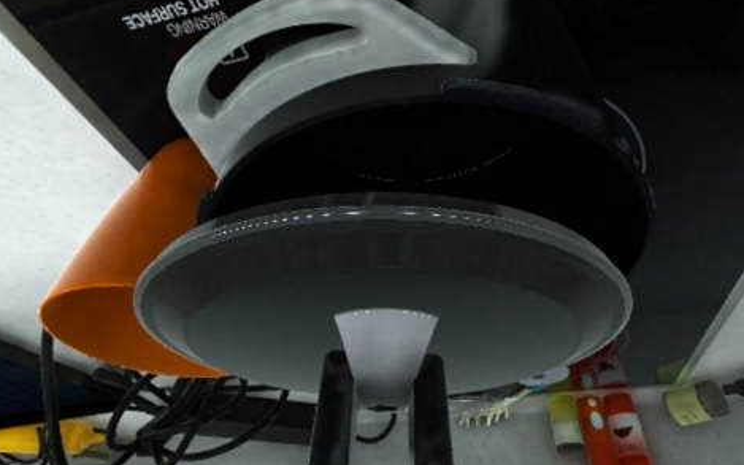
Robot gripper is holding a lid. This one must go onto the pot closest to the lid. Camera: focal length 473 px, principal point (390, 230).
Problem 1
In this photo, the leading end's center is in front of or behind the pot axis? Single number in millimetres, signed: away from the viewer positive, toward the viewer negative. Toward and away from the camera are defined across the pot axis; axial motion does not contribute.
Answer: 0.4
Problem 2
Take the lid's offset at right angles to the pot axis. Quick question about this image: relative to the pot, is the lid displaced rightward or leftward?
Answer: It's displaced leftward.
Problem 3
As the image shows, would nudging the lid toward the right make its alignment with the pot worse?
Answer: No
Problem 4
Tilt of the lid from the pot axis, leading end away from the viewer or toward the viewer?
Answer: toward
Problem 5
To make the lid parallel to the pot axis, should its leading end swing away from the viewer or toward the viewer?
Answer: away
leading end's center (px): (384, 321)
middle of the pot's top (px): (424, 269)
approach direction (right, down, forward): [0.01, -0.80, 0.60]
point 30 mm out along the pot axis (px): (429, 379)
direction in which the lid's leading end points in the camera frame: [0.00, -0.85, 0.53]
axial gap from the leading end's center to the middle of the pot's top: 15.0 mm
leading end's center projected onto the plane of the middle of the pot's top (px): (384, 271)
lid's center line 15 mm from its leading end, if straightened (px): (383, 380)
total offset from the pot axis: 10.7 mm
